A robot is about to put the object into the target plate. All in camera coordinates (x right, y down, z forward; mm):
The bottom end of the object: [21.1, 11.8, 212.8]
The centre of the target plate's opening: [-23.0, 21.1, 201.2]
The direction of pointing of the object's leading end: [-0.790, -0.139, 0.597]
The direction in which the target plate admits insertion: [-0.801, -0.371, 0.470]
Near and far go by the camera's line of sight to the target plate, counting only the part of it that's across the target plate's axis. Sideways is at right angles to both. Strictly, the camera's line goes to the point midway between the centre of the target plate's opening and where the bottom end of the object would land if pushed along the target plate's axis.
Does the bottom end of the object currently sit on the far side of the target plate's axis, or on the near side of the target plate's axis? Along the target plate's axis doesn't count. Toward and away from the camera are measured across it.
far side

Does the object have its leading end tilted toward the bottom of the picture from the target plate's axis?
yes

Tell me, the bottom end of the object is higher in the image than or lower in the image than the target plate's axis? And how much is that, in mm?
29 mm higher

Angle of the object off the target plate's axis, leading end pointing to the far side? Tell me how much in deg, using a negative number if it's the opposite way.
10.5
